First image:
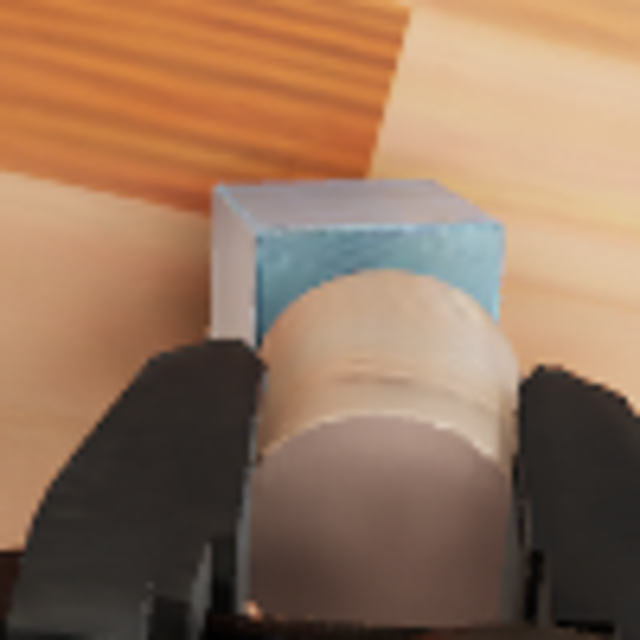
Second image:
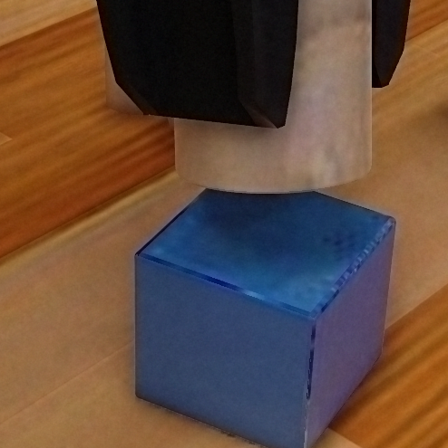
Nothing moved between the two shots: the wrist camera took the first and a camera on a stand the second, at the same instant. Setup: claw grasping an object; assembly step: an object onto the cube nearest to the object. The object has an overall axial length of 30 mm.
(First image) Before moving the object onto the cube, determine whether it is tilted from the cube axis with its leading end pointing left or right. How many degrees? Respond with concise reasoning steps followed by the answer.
Leading end at [386, 389]
30 mm back along its center line: [378, 542]
If it were straight, that would be at [471, 483]
The difference has a component of 86.0 px left
At about 10.22 px/mm, that's 86.0 / 10.22 = 8.4 mm
Its rear end leans asin(8.4 / 30) = 16° that way, so its leading end points right
Answer: 16° right
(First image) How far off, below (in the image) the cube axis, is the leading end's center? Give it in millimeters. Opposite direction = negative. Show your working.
Leading end at [386, 389], cube at [378, 356]
Gap along the axis ≈ 10.3 mm
Pushed straight on, it lands at [361, 362]
Its miss has a component of 5.2 px down in the image
Scale that way ≈ 8.43 px/mm
Offset = 5.2 / 8.43 = 0.6 mm
Answer: 0.6
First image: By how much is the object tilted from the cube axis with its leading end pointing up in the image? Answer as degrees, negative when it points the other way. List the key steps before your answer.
Leading end at [386, 389]
30 mm back along its center line: [378, 542]
If it were straight, that would be at [471, 483]
The difference has a component of 58.4 px down in the image
At about 9.87 px/mm, that's 58.4 / 9.87 = 5.9 mm
Its rear end leans asin(5.9 / 30) = 11° that way, so its leading end points up in the image
Answer: 11
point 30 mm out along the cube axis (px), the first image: [458, 440]
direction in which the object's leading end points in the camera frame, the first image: [0.08, -0.39, 0.92]
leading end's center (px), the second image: [274, 171]
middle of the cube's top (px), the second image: [269, 234]
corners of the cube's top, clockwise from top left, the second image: [129, 253], [230, 160], [400, 216], [314, 318]
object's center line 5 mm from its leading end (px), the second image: [273, 138]
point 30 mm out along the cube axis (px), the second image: [276, 64]
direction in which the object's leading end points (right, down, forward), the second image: [-0.02, 0.98, 0.22]
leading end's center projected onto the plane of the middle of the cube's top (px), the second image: [272, 226]
